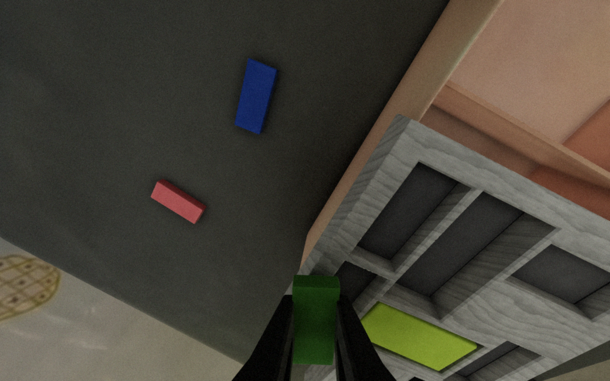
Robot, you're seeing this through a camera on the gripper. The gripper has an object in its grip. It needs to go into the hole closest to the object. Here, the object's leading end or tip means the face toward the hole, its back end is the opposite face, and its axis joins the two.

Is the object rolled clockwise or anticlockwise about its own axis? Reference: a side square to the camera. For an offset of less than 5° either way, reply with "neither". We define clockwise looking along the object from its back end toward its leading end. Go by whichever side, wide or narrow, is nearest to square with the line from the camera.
neither

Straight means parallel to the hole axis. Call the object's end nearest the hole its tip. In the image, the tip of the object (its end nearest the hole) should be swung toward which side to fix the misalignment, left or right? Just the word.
right

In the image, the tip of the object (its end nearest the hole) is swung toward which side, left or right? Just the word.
left

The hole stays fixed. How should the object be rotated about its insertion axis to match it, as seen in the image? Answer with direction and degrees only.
clockwise 23 degrees

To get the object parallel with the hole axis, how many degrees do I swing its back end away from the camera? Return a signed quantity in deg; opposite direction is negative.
+8

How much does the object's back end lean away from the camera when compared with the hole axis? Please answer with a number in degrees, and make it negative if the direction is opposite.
-8

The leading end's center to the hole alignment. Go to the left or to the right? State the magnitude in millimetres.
right, 12.9 mm

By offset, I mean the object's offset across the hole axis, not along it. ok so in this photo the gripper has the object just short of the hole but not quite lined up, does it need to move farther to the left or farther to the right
farther to the right

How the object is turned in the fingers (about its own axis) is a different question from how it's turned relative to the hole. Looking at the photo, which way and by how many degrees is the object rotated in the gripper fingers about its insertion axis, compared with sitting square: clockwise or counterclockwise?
clockwise, 2°

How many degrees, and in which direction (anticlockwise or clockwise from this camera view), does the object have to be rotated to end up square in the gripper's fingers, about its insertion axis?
2°, anticlockwise

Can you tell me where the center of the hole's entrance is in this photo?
(341, 301)

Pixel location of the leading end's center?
(313, 314)

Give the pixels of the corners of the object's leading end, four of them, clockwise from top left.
(293, 273), (338, 275), (331, 349), (291, 348)

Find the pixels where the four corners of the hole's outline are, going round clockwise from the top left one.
(345, 261), (389, 280), (338, 334), (301, 319)

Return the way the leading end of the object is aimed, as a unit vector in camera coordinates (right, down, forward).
[0.01, -0.30, 0.95]

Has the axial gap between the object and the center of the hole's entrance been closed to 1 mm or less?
no

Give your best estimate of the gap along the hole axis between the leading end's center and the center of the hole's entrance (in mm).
7.8 mm

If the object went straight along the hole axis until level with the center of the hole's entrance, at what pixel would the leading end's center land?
(314, 299)

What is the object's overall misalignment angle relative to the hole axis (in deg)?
10°
